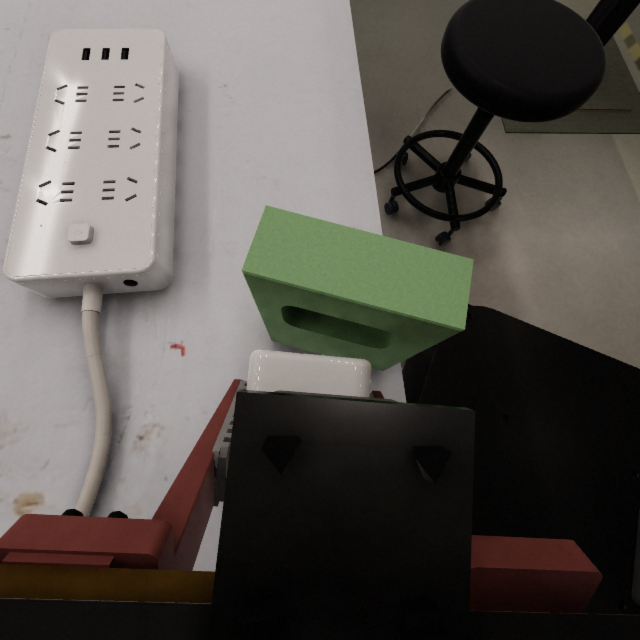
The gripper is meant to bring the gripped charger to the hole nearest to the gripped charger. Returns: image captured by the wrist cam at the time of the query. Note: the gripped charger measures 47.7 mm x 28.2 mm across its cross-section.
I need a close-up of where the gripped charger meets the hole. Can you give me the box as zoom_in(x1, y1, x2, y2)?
zoom_in(140, 160, 440, 460)
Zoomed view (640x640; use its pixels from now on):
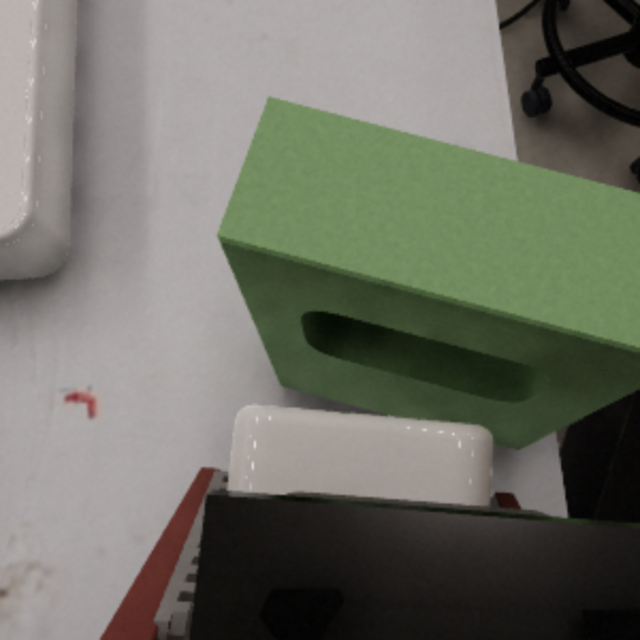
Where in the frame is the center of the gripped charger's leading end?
(367, 414)
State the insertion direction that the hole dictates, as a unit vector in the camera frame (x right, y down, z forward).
[0.25, -0.92, 0.29]
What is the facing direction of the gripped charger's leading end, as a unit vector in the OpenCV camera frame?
[0.09, -0.99, 0.11]
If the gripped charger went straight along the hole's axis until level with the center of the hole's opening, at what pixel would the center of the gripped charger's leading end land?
(387, 339)
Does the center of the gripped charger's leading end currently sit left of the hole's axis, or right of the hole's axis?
left
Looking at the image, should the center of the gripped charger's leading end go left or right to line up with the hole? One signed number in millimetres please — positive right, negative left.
7.6
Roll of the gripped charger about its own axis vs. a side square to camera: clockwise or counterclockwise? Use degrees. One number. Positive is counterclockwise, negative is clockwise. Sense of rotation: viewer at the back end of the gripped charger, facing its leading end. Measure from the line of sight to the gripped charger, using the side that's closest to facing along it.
2
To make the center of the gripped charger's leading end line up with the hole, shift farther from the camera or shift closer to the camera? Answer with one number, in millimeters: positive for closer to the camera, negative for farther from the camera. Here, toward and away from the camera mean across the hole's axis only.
-8.5
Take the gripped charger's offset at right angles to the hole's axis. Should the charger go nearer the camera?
No
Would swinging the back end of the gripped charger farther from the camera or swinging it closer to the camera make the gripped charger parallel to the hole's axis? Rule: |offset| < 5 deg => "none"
closer
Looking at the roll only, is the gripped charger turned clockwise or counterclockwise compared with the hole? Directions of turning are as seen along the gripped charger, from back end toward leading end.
counterclockwise
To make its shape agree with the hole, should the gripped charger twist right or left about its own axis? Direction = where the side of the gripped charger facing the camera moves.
right
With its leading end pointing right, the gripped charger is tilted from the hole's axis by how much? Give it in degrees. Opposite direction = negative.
-10
